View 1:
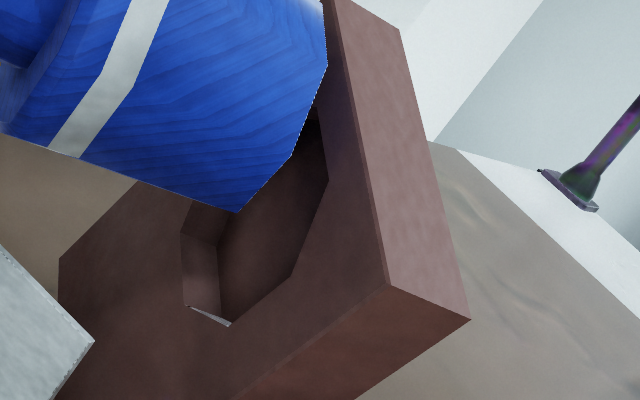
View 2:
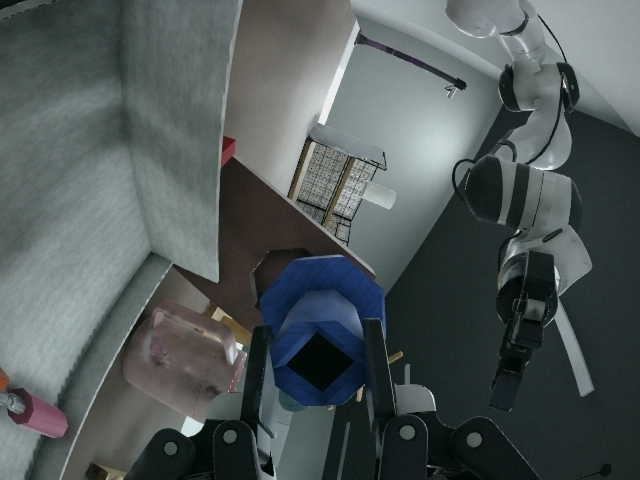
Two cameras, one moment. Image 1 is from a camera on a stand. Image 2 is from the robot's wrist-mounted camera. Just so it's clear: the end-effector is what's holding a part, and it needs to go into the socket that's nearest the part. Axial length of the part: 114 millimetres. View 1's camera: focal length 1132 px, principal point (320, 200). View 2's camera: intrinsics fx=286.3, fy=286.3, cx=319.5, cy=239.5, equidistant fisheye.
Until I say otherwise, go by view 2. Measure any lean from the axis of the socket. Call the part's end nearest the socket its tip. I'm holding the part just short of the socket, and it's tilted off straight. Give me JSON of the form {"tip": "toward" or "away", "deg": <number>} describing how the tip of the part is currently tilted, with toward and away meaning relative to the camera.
{"tip": "away", "deg": 7}
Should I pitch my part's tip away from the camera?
No.
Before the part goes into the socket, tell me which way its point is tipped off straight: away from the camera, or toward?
Away
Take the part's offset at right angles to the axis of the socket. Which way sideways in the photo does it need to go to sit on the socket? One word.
left
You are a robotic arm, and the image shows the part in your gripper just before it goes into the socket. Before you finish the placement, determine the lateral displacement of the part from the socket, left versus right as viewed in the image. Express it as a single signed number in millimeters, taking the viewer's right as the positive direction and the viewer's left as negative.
+26.3 mm
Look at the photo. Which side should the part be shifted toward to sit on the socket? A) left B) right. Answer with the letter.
A
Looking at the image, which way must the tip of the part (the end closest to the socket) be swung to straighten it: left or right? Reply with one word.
left
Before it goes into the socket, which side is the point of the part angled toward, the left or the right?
It's angled toward the right.
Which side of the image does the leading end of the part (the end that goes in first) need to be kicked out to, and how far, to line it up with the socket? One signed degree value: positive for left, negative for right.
2°
